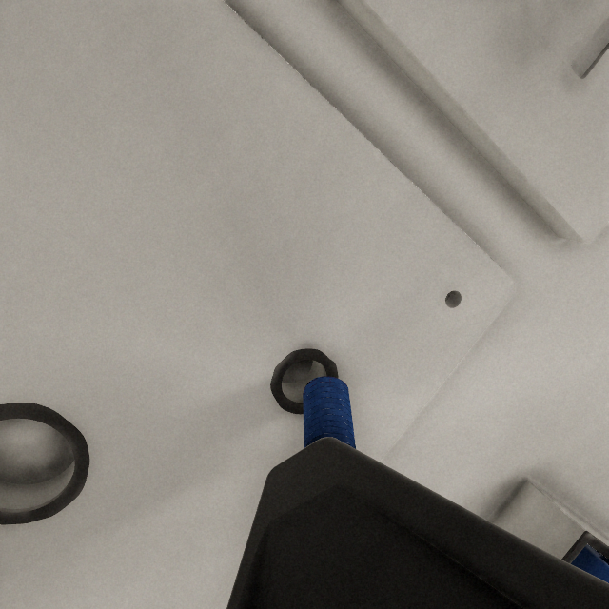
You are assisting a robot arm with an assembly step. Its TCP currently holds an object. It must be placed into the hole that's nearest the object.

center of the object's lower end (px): (325, 391)
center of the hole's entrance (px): (305, 382)
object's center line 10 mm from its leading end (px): (328, 432)
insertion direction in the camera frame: [-0.27, -0.26, 0.93]
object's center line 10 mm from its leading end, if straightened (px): (345, 417)
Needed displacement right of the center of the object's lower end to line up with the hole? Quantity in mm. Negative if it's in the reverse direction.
-2.7
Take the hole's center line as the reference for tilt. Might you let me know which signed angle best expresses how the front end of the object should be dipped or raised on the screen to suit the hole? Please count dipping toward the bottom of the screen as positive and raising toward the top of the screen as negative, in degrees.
+15.6°
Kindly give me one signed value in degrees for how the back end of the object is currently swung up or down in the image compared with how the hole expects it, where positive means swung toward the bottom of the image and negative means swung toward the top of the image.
+15.6°
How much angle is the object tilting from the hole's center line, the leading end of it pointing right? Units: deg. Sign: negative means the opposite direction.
14.4
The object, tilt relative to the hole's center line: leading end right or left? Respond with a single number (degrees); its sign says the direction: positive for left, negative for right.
-14.4
